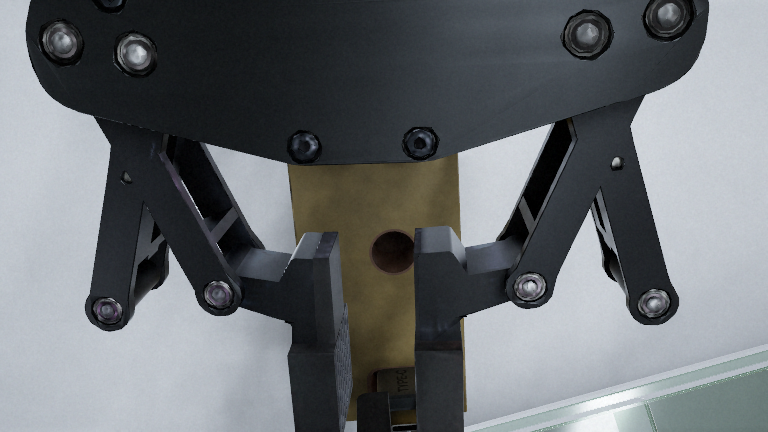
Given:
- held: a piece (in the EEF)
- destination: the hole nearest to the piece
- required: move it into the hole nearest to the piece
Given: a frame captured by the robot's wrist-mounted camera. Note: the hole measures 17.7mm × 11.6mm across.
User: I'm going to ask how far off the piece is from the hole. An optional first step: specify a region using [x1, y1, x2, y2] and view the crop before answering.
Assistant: [360, 302, 490, 432]
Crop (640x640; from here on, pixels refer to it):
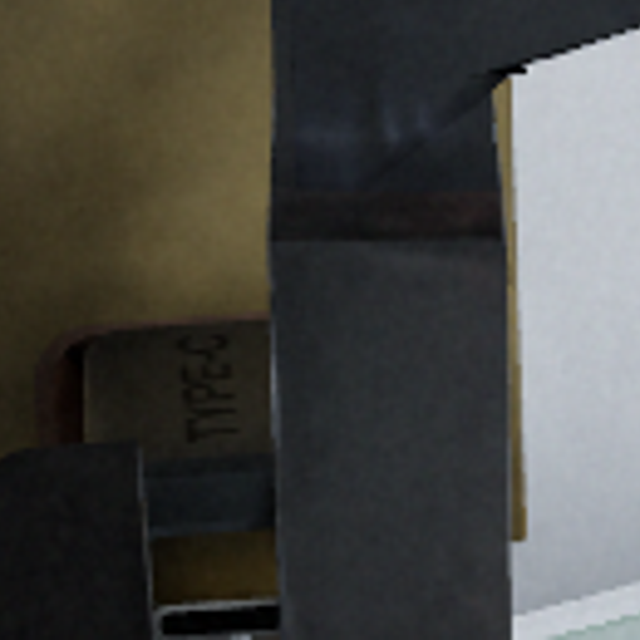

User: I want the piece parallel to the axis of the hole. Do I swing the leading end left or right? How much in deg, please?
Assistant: 0°

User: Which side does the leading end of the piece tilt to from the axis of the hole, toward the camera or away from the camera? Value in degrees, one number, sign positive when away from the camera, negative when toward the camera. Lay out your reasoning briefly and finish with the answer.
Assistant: If it were straight, the piece would be seen about 31° from end-on
It's seen about 26° from end-on
Its tail end leans 31 - 26 = 5° toward the camera, so its leading end points away from the camera
Final answer: +5

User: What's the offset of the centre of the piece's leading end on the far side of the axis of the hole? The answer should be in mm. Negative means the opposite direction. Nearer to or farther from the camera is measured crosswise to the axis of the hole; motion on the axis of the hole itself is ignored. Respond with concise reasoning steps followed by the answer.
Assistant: Leading end at (203, 382), hole at (210, 417)
Gap along the axis ≈ 1.6 mm
Pushed straight in, it lands at (201, 367)
Its miss has a component of 50.1 px toward the camera
Scale that way ≈ 15.64 px/mm
Offset = 50.1 / 15.64 = 3.2 mm
Final answer: -3.2

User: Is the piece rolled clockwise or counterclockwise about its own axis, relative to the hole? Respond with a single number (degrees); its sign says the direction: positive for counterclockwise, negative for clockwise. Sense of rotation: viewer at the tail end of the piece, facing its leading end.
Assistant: 0

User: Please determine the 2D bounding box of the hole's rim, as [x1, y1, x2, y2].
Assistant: [47, 314, 370, 518]

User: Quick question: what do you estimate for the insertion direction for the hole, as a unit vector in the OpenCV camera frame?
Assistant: [-0.04, -0.29, 0.96]

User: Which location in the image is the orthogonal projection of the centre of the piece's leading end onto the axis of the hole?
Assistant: (212, 432)
